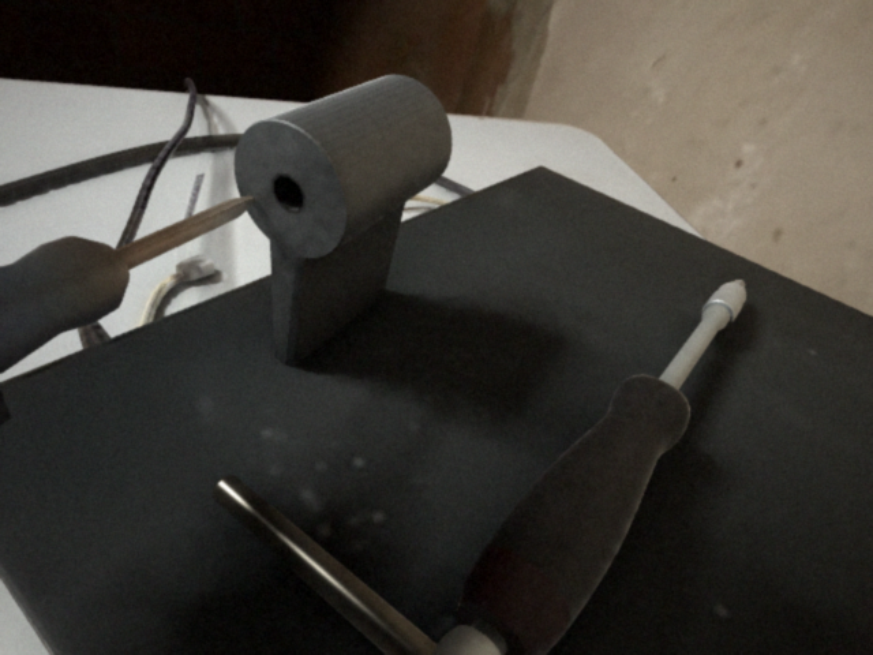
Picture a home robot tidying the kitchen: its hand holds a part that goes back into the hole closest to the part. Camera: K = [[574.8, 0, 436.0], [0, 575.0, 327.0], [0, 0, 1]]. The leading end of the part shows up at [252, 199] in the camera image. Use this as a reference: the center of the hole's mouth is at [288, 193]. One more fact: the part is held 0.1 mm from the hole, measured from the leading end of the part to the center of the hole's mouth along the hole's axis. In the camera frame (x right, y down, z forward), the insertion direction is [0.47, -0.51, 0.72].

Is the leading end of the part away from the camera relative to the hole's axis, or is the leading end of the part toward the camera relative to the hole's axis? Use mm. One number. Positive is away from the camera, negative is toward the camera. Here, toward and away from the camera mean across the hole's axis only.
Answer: 10.7
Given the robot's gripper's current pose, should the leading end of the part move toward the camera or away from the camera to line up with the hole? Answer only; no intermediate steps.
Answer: Toward
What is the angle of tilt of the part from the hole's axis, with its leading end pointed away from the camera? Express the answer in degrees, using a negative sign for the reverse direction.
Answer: 4
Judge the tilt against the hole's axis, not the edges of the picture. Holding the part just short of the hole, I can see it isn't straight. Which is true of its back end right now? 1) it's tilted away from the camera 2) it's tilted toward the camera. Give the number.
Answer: 2
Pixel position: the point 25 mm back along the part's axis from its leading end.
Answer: [163, 241]
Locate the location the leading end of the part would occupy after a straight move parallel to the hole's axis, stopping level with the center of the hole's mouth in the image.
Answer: [253, 199]
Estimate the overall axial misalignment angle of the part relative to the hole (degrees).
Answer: 4 deg
